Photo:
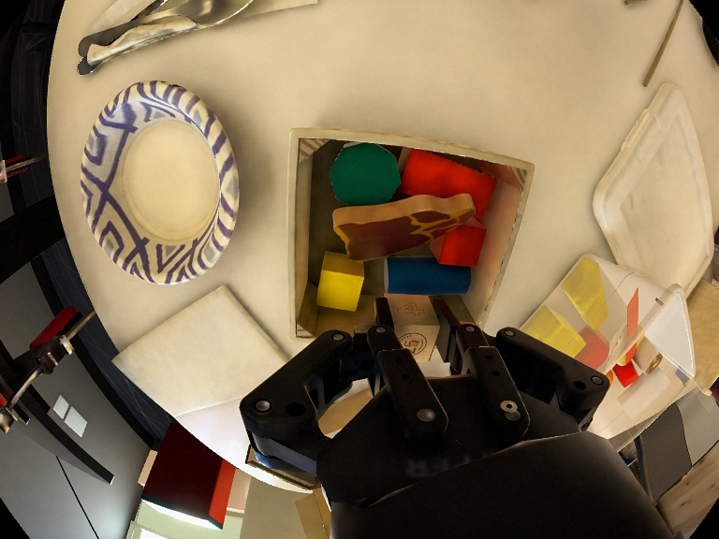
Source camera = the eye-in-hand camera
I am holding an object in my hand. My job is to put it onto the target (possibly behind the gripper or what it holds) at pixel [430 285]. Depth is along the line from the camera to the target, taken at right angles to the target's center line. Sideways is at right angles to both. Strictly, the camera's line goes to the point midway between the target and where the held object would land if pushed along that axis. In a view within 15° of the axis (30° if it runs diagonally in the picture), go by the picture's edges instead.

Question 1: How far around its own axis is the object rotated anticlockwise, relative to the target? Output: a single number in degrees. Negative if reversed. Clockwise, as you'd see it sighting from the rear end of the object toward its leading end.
-6.1

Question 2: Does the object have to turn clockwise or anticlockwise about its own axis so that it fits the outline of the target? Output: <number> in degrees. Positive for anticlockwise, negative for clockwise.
6.1
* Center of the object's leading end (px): (401, 312)

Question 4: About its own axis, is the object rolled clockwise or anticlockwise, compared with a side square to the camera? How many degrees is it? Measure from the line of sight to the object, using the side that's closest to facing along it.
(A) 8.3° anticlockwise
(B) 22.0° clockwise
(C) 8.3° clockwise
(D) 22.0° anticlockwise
B

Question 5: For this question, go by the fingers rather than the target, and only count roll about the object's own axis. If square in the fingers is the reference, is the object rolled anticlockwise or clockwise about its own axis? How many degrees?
4.9° clockwise
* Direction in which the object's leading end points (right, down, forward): [-0.04, -0.49, 0.87]
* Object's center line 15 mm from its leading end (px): (405, 327)
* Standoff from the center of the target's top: 24.0 mm

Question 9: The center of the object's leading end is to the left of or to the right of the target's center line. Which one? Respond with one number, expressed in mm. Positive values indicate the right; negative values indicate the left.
-24.2

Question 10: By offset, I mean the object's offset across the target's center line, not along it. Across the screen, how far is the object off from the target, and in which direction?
24.2 mm to the left
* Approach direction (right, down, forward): [-0.02, -0.47, 0.88]
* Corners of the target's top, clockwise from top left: (388, 280), (471, 278), (469, 291), (387, 293)
